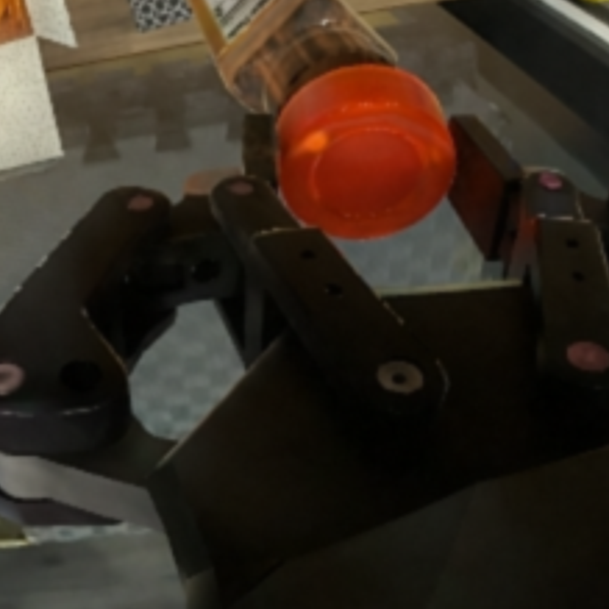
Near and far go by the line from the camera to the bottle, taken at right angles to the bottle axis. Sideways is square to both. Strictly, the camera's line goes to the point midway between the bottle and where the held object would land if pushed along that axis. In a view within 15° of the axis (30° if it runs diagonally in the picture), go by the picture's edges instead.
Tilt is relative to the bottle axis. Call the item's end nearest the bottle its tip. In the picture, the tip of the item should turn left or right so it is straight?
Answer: left
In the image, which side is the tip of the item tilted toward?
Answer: Right
